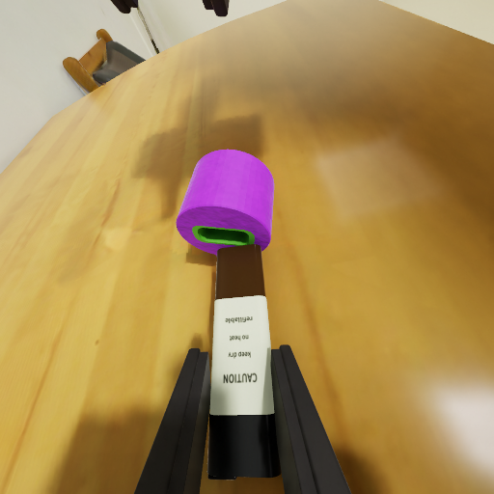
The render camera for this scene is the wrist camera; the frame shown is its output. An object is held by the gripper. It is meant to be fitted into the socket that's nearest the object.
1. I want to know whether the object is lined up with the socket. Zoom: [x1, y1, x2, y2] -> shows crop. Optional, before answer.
[110, 190, 370, 450]
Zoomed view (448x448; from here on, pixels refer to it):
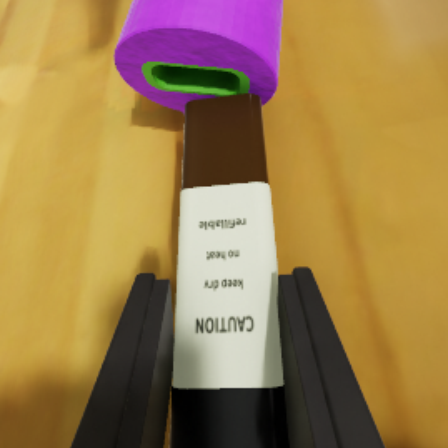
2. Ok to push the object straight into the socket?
Not yet. Swing the object's tail end 9° to the left and 3° further from the camera, pivoting on its leading end. Roll it 10° clockwise, as seen from its tail end. Shift the object 9.6 mm to the left and 5.8 mm nearer to the camera. Then guide it straight in.
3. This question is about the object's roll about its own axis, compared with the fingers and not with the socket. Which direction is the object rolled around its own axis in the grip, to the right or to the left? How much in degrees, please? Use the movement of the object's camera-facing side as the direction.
left, 12°
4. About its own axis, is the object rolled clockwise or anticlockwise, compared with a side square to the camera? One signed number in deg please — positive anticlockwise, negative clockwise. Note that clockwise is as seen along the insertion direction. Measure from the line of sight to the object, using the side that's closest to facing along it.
11
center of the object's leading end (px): (223, 105)
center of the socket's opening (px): (196, 80)
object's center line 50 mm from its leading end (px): (228, 287)
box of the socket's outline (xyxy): [151, 65, 240, 94]
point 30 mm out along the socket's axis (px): (176, 178)
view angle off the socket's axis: 60°
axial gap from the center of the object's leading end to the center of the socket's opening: 3.7 mm
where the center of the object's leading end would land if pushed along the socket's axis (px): (225, 95)
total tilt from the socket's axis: 9°
